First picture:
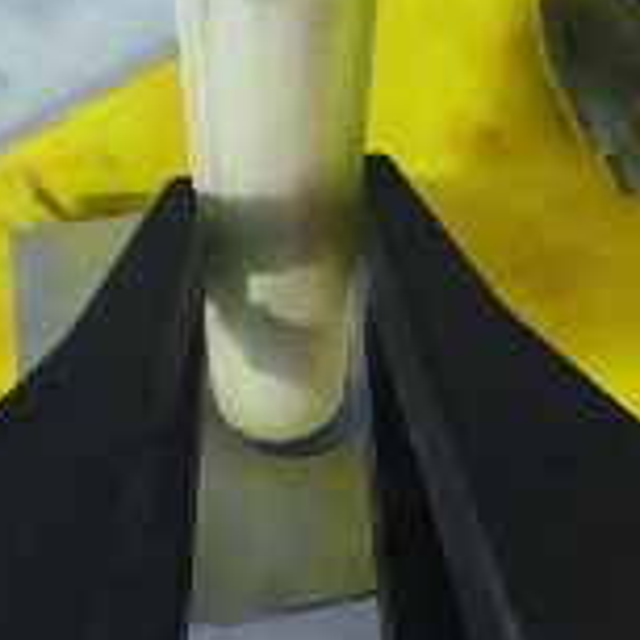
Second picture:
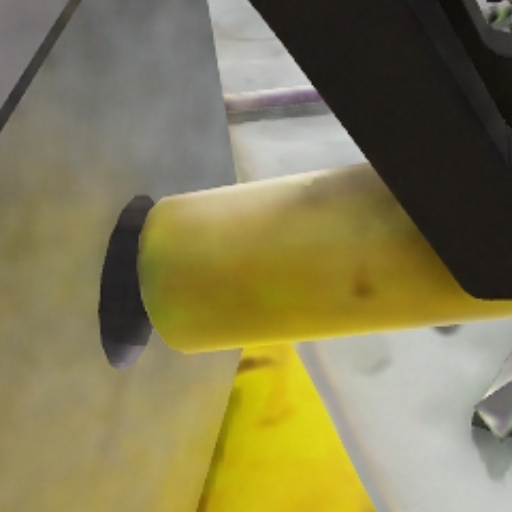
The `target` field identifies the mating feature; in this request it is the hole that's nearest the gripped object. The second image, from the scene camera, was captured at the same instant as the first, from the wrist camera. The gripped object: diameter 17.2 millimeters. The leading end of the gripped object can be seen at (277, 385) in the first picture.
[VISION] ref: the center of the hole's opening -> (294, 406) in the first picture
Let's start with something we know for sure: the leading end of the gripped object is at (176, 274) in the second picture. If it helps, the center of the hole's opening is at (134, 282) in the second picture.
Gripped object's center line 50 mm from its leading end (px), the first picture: (278, 145)
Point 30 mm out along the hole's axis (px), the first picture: (292, 231)
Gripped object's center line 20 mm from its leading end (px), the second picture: (347, 250)
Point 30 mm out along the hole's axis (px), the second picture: (408, 314)
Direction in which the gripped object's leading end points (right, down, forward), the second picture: [-0.93, 0.14, 0.33]
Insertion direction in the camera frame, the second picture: [-0.98, -0.10, 0.15]
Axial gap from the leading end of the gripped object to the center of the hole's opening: 4.0 mm
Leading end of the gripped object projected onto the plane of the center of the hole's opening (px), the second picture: (141, 270)
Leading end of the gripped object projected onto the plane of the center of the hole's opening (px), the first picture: (278, 406)
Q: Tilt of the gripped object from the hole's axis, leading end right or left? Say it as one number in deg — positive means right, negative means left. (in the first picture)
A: -1
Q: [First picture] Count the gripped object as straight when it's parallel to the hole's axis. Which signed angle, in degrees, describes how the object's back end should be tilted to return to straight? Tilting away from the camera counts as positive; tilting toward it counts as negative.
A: +18°
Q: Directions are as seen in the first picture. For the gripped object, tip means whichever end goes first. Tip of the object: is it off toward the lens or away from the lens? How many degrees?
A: Away from the lens, 18°
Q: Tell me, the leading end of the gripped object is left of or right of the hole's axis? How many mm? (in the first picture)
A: Left, 2.1 mm
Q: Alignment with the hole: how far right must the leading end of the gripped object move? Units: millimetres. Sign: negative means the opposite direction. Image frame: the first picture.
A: 2.1
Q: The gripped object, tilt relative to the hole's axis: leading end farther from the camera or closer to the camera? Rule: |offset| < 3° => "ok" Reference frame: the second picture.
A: Farther
